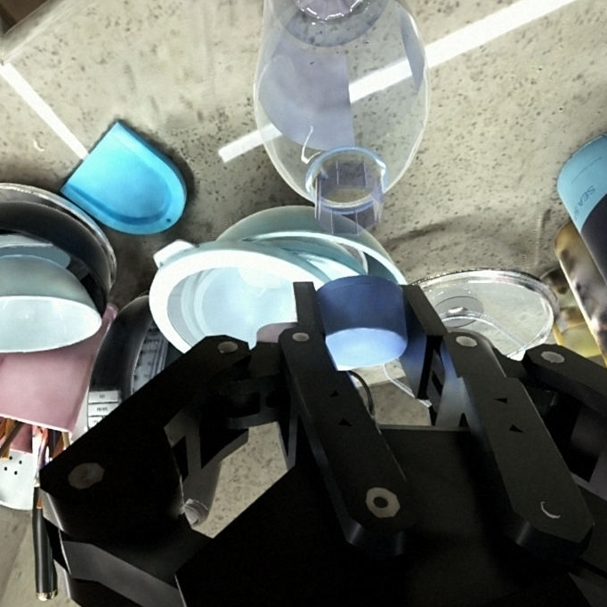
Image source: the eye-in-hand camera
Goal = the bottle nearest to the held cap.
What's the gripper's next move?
Swing the held cap's rear end 9 degrees toward the camera, pivoting on its leading end. Move the held cap 13 mm toward the camera. Then push it straight on.
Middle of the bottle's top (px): [348, 212]
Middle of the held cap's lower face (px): [356, 299]
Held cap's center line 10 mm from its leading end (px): [358, 325]
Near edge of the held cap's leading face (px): [354, 274]
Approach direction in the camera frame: [0.07, -0.76, 0.64]
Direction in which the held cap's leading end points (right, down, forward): [0.04, -0.85, 0.53]
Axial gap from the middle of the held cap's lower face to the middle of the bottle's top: 29 mm
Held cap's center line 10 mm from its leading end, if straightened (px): [358, 323]
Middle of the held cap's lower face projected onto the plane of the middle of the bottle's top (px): [351, 239]
